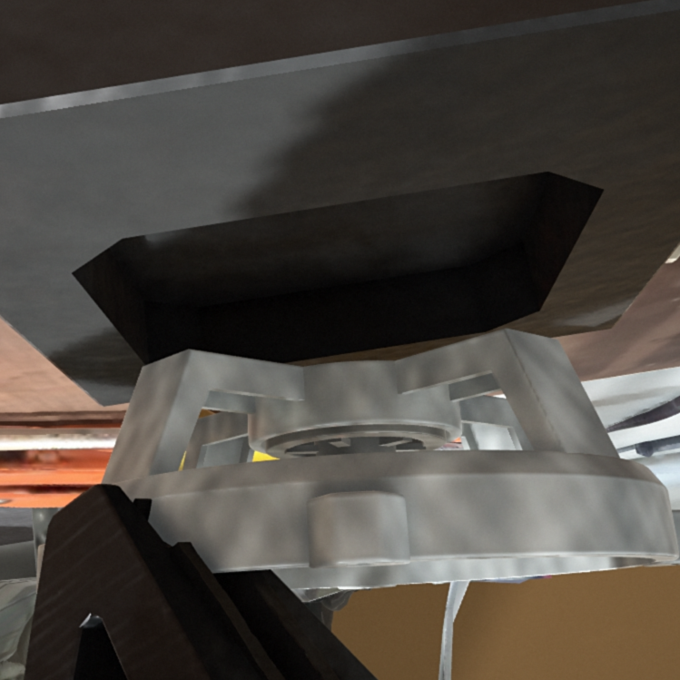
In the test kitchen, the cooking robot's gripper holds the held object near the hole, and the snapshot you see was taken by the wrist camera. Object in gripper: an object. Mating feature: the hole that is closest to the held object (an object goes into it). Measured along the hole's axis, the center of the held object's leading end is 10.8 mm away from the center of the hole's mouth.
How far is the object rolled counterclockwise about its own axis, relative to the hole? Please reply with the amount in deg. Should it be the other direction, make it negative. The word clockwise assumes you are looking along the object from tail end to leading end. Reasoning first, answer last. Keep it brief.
Across its leading end, its midline runs from [167, 396] to [539, 373]
Matched to the hole, that would run from [167, 396] to [538, 374]
So it's rolled about 1° counterclockwise
Answer: 1
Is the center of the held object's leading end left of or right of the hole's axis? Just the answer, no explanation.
left
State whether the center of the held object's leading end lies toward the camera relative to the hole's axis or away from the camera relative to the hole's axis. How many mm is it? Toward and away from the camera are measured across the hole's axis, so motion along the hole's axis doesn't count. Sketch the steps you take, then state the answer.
Leading end at [351, 385], hole at [340, 294]
Gap along the axis ≈ 10.8 mm
Pushed straight in, it lands at [340, 320]
Its miss has a component of 25.4 px away from the camera
Scale that way ≈ 1.93 px/mm
Offset = 25.4 / 1.93 = 13.2 mm
Answer: away, 13.2 mm
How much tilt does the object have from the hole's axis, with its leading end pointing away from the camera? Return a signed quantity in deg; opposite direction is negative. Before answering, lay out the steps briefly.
If it were straight, the object would be seen about 77° from end-on
It's seen about 78° from end-on
Its tail end leans 78 - 77 = 1° away from the camera, so its leading end points toward the camera
Answer: -1
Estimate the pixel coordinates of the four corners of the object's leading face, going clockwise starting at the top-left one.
[125, 352], [572, 322], [515, 409], [197, 428]
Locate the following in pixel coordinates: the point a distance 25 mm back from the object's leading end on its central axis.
[362, 549]
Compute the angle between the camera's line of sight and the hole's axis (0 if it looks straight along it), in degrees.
72°
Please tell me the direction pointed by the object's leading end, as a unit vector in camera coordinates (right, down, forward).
[-0.04, -0.94, 0.34]
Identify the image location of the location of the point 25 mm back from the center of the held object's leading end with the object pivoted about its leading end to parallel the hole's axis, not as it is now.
[378, 548]
